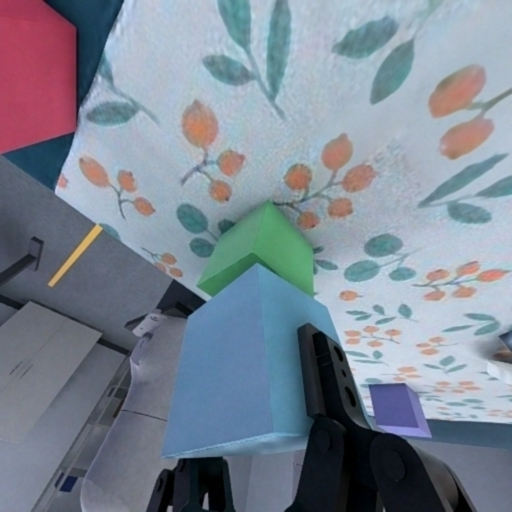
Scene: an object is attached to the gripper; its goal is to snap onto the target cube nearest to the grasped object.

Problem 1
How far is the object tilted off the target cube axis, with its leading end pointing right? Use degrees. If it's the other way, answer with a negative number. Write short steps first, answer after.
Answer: Leading end at (258, 311)
50 mm back along its center line: (266, 395)
If it were straight, that would be at (242, 394)
The difference has a component of 23.2 px right
At about 1.91 px/mm, that's 23.2 / 1.91 = 12.1 mm
Its rear end leans asin(12.1 / 50) = 14° that way, so its leading end points left
So: -14
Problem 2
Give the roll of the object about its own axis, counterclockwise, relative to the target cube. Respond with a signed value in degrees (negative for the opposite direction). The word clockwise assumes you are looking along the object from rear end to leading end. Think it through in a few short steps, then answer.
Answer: Across its leading end, its midline runs from (227, 330) to (297, 287)
Matched to the target cube, that would run from (226, 330) to (298, 288)
So it's rolled about 2° counterclockwise
So: 2
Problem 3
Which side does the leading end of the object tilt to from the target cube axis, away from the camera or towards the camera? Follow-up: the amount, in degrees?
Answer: Away, 3°
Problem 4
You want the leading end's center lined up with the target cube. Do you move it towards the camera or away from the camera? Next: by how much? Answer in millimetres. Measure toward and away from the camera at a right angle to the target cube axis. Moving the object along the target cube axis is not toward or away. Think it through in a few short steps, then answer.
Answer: Leading end at (258, 311), target cube at (252, 296)
Gap along the axis ≈ 19.1 mm
Pushed straight on, it lands at (262, 289)
Its miss has a component of 8.3 px towards the camera
Scale that way ≈ 0.73 px/mm
Offset = 8.3 / 0.73 = 11.4 mm
So: Away, 11.4 mm
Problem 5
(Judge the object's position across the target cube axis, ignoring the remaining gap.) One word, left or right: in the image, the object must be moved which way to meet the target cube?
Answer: left
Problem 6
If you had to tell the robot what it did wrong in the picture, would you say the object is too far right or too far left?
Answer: I'd say it's too far right.
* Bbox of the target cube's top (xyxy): [194, 250, 315, 325]
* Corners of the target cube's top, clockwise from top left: (194, 286), (253, 250), (315, 306), (252, 325)
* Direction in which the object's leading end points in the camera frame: [-0.07, -0.68, 0.73]
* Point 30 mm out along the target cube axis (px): (244, 331)
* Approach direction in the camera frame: [0.18, -0.68, 0.71]
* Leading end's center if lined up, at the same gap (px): (247, 317)
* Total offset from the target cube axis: 13.1 mm
